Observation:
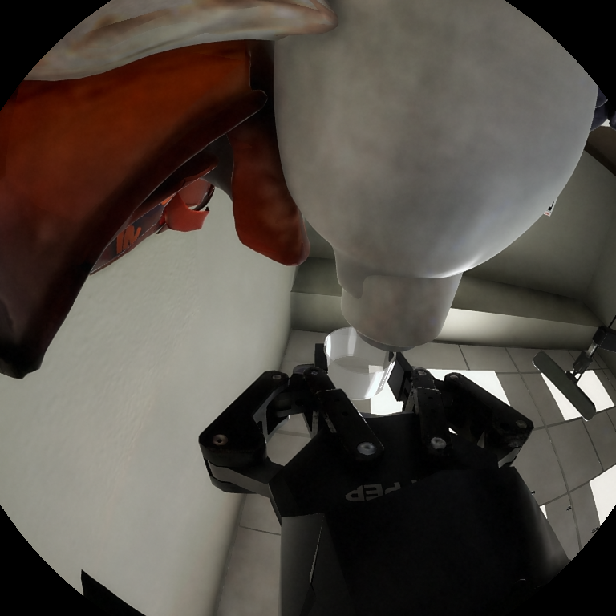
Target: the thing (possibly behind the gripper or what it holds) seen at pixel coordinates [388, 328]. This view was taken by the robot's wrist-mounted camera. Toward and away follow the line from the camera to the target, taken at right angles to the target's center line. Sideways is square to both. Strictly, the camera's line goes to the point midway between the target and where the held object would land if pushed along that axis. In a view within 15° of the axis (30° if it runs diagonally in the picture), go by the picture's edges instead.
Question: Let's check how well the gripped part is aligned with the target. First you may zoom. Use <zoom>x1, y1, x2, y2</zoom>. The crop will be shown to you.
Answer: <zoom>260, 250, 440, 430</zoom>
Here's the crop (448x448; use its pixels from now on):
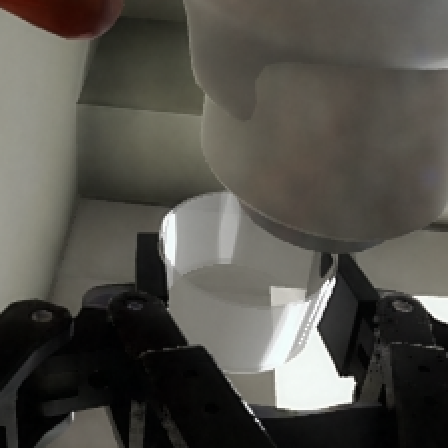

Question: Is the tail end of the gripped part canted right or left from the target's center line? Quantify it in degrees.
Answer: Right, 1.2°

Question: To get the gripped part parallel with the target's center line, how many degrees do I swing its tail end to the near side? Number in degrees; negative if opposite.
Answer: -3.2

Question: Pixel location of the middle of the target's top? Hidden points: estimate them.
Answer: (318, 194)

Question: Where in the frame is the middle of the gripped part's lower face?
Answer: (250, 243)

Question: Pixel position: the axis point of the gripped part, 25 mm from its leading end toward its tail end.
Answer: (235, 312)

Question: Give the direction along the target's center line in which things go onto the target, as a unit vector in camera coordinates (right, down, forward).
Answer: [0.03, -0.83, -0.56]

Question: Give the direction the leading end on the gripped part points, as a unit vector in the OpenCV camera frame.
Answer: [0.03, -0.86, -0.51]

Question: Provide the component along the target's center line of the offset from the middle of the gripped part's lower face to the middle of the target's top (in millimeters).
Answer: 18.3 mm

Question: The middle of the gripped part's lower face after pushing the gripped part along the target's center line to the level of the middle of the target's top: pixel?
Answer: (262, 185)
